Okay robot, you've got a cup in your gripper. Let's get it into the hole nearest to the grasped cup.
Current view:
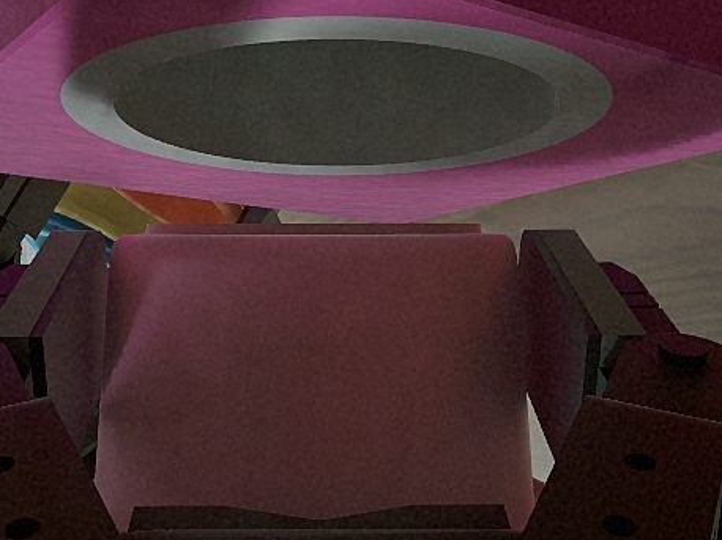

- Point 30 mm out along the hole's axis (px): (335, 324)
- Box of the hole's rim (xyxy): [113, 39, 559, 165]
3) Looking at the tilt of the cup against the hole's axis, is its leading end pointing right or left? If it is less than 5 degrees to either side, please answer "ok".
ok
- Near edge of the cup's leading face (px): (311, 223)
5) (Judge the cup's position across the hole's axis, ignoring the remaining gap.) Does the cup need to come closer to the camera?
Yes.
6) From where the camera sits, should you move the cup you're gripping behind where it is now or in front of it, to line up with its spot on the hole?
In front
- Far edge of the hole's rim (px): (333, 166)
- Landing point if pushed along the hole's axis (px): (314, 125)
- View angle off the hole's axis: 73.8 degrees
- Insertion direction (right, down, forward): [0.00, -0.98, 0.20]
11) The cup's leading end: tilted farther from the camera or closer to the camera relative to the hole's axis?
Closer
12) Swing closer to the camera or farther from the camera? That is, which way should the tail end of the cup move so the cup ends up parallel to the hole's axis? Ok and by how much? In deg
10.2 degrees closer
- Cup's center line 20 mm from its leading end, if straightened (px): (313, 362)
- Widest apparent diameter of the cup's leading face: 363 px
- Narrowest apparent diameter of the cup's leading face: 6 px
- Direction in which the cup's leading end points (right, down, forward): [0.00, -1.00, 0.03]
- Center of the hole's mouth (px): (335, 115)
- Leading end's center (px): (313, 223)
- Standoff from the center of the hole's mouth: 14.9 mm
